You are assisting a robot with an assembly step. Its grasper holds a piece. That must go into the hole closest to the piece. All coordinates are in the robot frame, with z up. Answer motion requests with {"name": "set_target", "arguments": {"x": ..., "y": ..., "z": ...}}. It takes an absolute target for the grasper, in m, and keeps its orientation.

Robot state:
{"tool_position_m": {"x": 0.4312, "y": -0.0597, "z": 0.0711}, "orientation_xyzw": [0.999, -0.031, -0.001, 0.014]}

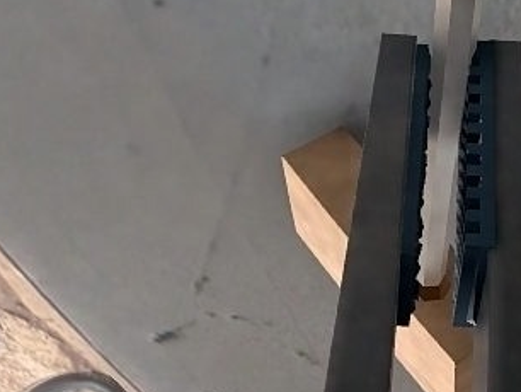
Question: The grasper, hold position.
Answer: {"name": "set_target", "arguments": {"x": 0.4312, "y": -0.0597, "z": 0.0711}}

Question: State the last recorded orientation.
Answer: [0.999, -0.031, -0.001, 0.014]
